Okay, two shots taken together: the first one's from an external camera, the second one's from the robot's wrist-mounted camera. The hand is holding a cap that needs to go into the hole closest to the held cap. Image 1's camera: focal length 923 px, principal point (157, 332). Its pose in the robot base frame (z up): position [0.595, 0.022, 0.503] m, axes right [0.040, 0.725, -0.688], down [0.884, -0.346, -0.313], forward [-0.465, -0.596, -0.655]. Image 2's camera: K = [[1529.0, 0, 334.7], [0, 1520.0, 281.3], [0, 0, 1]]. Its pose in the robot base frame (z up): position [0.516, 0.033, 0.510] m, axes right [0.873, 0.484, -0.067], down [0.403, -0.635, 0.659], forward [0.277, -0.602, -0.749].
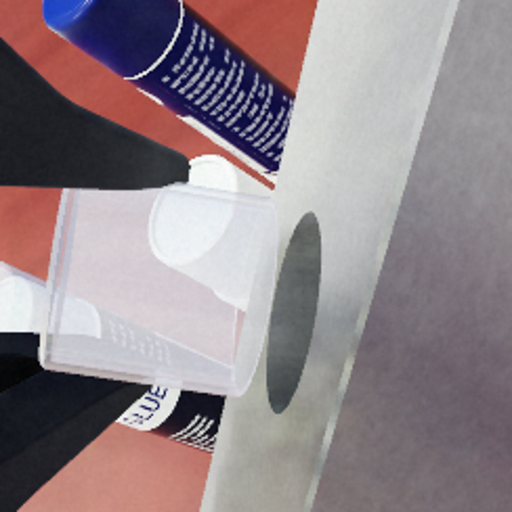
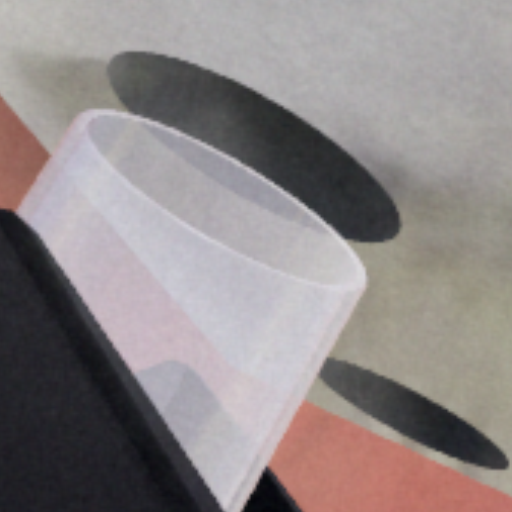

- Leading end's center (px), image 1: (253, 297)
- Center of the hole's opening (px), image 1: (291, 312)
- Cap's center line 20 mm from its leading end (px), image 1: (93, 273)
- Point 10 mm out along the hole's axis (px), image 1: (213, 300)
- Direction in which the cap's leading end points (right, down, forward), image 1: [0.99, 0.15, 0.07]
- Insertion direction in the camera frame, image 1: [0.99, 0.15, 0.07]
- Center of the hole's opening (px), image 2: (252, 152)
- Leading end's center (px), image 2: (221, 204)
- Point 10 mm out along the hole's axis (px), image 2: (188, 260)
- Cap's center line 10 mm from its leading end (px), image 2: (154, 316)
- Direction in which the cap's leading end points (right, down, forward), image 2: [0.47, -0.85, 0.24]
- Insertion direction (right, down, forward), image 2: [0.47, -0.85, 0.25]
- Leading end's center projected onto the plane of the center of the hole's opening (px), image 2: (255, 146)
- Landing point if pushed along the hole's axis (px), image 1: (294, 304)
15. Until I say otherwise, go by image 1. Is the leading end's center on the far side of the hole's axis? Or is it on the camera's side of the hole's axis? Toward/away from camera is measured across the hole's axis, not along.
Camera's side
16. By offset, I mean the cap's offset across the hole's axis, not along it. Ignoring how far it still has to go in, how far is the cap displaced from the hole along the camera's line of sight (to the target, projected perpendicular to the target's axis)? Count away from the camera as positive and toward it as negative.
-1.2 mm
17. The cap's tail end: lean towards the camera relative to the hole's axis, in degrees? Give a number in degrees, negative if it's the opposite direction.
0
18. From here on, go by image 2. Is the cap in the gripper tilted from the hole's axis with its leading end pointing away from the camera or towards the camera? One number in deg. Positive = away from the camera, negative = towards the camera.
0
